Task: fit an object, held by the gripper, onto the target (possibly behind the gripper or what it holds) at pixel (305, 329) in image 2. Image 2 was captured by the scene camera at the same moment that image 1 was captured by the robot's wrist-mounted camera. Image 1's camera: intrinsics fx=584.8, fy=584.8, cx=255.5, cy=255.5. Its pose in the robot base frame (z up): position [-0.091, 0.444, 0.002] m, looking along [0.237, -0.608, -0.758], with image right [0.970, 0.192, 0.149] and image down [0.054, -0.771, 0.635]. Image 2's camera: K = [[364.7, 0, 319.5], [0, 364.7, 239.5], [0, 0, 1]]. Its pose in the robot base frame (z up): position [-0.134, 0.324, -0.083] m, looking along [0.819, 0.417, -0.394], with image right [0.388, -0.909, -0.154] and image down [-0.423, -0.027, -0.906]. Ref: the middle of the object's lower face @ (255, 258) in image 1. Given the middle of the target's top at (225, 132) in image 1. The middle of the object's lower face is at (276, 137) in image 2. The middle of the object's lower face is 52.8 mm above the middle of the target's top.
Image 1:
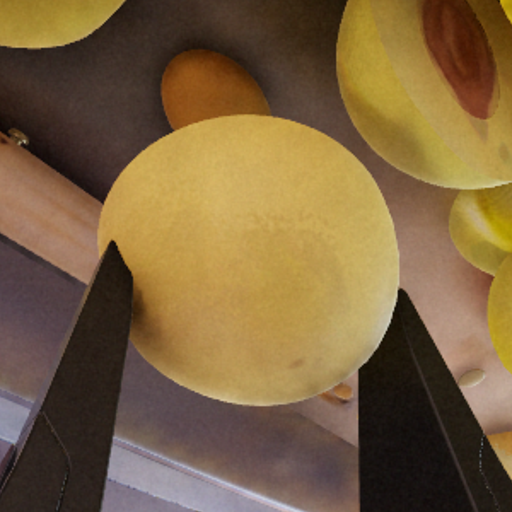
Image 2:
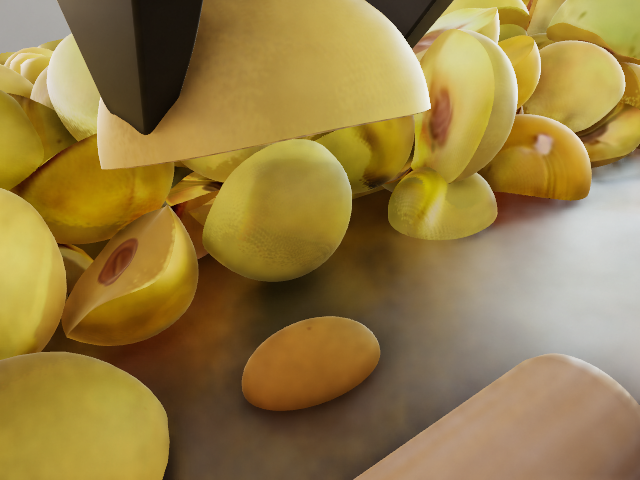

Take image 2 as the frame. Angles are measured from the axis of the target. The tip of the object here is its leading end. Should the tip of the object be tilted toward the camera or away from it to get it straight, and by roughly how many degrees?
Away from the camera, 5°
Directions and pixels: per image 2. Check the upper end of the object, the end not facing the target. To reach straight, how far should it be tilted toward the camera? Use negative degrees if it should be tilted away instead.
5°
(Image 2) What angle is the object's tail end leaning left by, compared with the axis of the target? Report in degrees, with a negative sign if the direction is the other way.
1
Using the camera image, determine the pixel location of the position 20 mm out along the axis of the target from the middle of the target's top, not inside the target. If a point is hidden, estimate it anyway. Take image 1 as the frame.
(233, 169)
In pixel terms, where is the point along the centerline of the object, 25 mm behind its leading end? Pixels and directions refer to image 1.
(285, 340)
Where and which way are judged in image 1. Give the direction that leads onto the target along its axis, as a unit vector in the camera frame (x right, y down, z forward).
[-0.15, -0.63, 0.76]
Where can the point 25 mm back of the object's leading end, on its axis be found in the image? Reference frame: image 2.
(249, 10)
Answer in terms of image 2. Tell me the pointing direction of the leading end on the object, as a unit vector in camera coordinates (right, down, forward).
[0.18, 0.93, 0.32]
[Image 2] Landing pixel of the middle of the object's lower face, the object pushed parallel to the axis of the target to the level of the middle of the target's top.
(313, 328)
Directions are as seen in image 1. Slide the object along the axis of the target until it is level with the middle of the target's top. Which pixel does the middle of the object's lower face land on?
(227, 139)
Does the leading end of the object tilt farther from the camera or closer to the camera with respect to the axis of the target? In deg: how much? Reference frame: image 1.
farther, 1°
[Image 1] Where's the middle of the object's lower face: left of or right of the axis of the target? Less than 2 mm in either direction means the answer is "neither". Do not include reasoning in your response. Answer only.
neither
